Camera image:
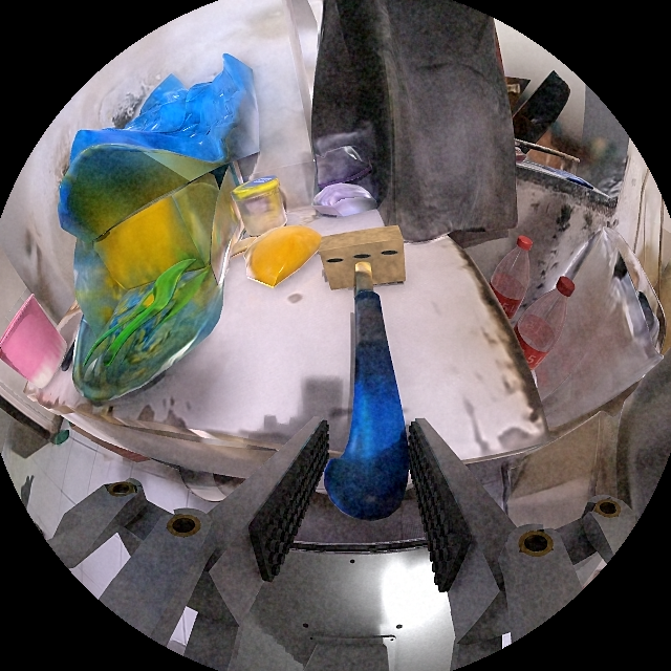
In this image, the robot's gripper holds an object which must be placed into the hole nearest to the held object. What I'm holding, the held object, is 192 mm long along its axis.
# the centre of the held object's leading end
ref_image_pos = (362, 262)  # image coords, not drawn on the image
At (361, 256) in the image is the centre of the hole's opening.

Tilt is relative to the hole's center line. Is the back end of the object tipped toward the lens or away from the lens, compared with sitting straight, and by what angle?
Toward the lens, 3.2°
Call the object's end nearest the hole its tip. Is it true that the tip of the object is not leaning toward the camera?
Yes
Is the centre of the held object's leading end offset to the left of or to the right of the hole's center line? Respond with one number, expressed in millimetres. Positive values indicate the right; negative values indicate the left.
0.4
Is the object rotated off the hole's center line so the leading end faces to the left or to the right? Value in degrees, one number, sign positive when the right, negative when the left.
-0.8
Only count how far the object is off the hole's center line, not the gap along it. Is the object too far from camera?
Yes
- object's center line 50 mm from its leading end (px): (365, 296)
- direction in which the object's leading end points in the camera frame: [0.04, -0.73, 0.68]
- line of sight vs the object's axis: 30.1 degrees
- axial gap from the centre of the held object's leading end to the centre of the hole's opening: 2.4 mm
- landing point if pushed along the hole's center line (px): (362, 260)
